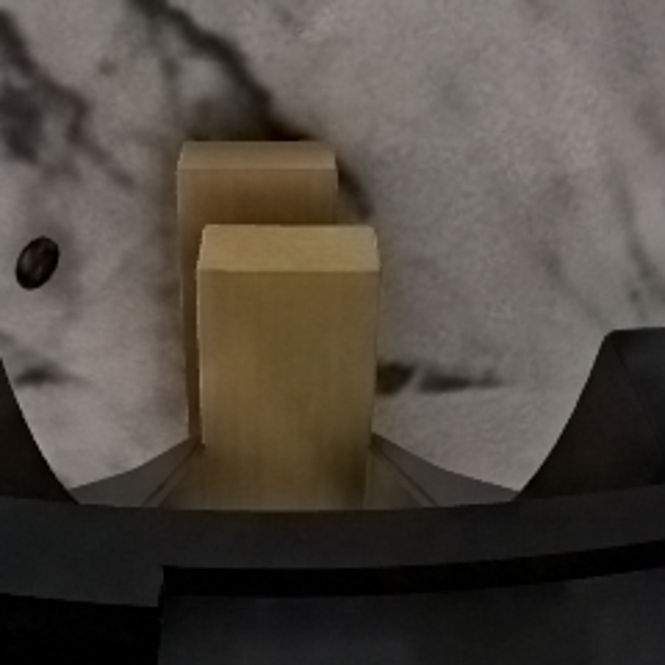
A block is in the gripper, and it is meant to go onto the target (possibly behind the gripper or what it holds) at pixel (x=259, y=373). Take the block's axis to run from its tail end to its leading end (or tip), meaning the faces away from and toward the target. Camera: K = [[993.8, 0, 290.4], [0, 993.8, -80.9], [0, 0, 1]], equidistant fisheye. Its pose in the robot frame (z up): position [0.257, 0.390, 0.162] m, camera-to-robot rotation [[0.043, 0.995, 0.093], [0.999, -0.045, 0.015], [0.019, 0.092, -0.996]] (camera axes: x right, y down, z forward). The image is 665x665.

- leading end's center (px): (286, 423)
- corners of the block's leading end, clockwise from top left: (203, 222), (373, 224), (353, 575), (215, 574)
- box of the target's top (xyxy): [173, 166, 340, 537]
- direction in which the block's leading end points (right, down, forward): [0.00, -0.14, 0.99]
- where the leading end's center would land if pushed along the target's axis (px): (285, 400)
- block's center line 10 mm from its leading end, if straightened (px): (287, 458)
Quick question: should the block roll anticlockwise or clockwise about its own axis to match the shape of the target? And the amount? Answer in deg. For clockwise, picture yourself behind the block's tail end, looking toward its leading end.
1° anticlockwise
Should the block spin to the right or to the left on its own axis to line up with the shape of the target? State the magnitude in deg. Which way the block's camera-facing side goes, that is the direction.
1° left
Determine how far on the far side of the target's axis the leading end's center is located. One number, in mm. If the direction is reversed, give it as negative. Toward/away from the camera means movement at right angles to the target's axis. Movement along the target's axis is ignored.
5.5
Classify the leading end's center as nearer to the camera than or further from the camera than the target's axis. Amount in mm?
5.5 mm further
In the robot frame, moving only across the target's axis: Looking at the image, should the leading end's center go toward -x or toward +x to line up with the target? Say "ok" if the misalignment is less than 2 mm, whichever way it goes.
-x
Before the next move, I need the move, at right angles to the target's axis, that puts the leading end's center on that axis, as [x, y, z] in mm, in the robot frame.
[-5.7, -4.2, 0.0]
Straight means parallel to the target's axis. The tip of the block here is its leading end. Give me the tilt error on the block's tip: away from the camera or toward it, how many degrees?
Toward the camera, 3°
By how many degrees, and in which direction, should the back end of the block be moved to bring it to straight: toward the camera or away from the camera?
3°, toward the camera
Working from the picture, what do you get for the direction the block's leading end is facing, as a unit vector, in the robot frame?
[-0.05, 0.02, -1.00]
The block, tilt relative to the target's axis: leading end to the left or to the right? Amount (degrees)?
1° right
